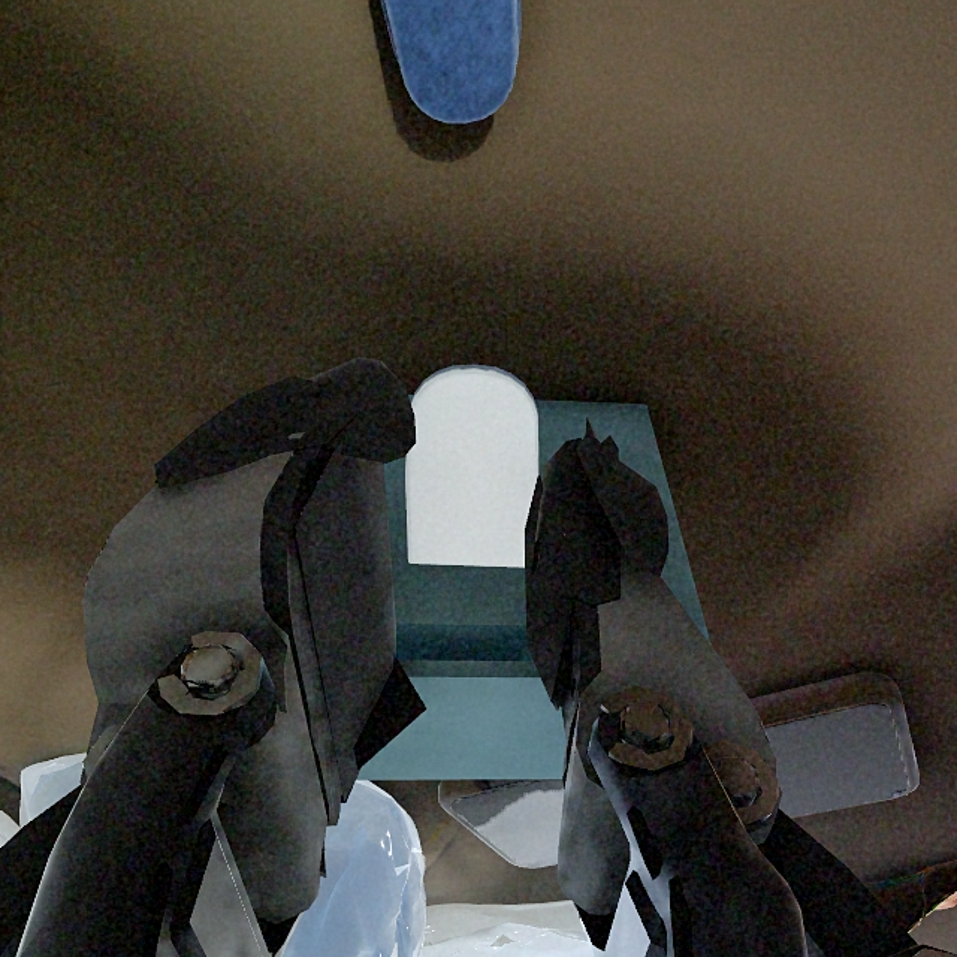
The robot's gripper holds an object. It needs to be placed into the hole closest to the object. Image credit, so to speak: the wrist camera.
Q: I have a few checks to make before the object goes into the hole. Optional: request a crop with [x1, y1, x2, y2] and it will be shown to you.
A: [240, 270, 730, 760]
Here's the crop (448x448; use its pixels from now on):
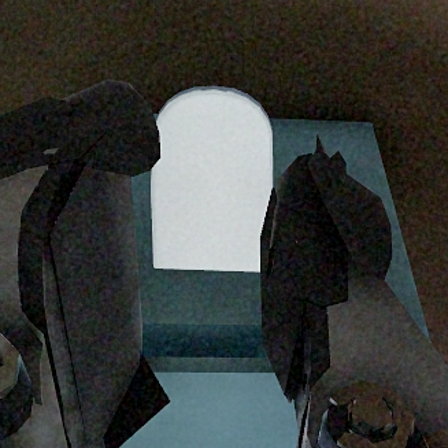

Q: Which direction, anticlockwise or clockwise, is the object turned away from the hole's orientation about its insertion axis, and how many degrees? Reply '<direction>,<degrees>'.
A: clockwise,5

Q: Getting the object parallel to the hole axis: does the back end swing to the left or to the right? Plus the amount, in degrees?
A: 5° right

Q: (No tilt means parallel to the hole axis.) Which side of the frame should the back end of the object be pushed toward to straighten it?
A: Right

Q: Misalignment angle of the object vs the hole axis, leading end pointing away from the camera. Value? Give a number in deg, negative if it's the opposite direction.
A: -4

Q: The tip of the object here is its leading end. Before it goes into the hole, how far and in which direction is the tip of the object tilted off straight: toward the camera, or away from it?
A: 4° toward the camera

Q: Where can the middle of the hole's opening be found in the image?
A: (201, 340)

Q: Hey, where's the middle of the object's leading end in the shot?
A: (210, 267)

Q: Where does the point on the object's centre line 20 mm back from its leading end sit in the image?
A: (212, 178)

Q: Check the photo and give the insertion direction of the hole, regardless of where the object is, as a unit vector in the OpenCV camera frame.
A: [-0.10, 0.69, 0.71]

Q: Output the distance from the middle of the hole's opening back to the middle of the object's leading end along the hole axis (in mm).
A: 22.7

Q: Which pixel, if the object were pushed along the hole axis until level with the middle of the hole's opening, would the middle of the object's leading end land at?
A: (199, 341)
